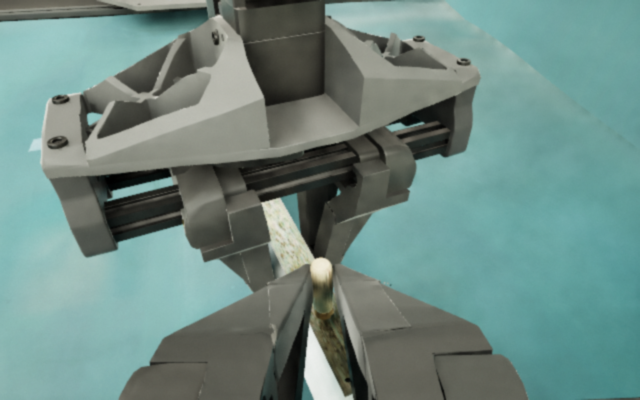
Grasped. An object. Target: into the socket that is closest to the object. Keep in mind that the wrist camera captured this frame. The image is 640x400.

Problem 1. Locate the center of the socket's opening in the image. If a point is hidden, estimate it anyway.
(324, 310)
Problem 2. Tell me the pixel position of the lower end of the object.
(323, 307)
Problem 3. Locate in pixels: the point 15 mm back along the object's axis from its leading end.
(321, 281)
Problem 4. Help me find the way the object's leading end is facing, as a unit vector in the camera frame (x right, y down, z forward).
[0.05, 0.80, 0.60]
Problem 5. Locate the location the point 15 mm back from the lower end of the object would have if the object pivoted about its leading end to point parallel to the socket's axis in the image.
(324, 283)
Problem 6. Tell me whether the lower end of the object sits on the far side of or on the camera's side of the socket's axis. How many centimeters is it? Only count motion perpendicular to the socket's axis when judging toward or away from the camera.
0.25 cm to the camera's side
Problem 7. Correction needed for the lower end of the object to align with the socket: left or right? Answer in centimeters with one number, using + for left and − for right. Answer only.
-0.02
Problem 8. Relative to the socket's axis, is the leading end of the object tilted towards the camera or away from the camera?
towards
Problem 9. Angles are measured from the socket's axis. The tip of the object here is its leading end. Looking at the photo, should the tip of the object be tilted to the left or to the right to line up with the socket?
To the left.
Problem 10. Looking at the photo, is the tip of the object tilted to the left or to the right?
To the right.
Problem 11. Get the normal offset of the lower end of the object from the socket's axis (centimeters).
0.25
